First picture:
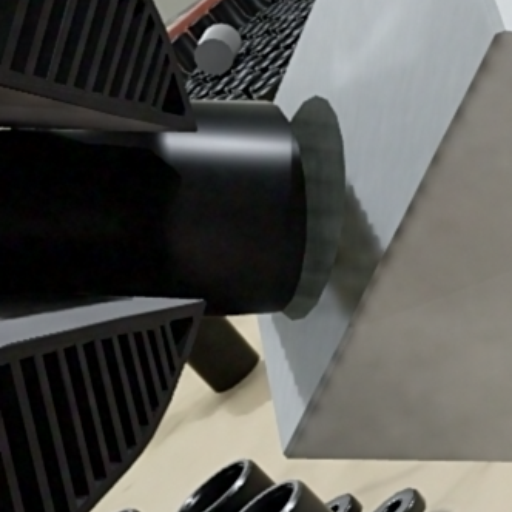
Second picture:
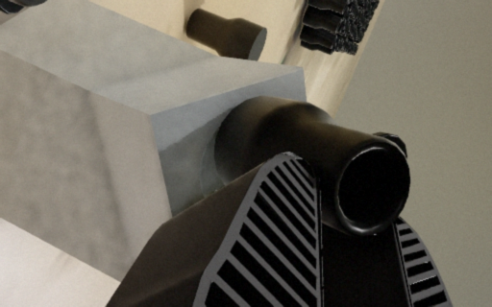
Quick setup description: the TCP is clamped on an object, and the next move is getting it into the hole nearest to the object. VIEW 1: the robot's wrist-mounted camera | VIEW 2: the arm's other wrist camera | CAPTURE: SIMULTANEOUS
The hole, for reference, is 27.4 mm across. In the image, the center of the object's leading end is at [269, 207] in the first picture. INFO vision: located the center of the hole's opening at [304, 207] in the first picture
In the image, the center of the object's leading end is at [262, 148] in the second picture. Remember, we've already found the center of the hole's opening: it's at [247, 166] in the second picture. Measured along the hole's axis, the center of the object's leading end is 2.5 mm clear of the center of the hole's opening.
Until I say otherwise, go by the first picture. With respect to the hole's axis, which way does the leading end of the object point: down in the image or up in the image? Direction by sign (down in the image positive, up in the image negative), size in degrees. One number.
-7.3

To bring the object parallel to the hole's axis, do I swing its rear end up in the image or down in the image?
up

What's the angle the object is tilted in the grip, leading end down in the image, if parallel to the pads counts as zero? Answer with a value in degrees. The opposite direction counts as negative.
-1.9

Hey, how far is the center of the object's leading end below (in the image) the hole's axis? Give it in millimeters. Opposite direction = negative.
0.5

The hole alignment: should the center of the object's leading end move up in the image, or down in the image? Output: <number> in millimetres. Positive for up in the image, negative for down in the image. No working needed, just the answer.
0.5

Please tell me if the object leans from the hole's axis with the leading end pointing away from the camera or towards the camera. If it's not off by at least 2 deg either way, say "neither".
neither

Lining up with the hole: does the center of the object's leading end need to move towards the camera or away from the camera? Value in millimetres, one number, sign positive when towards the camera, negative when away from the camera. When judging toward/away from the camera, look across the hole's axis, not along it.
5.6

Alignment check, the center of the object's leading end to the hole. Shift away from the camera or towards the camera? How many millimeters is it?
5.6 mm towards
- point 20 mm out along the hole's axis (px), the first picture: [132, 189]
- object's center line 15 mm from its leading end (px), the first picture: [142, 210]
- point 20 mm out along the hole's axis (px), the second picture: [298, 188]
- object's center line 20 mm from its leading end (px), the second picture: [307, 165]
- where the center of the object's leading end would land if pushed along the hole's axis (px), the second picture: [257, 146]
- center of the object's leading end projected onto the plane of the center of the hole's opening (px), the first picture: [288, 210]

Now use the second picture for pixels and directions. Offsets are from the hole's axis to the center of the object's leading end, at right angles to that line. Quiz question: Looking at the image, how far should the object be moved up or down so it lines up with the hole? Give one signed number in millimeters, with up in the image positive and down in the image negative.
-5.6 mm
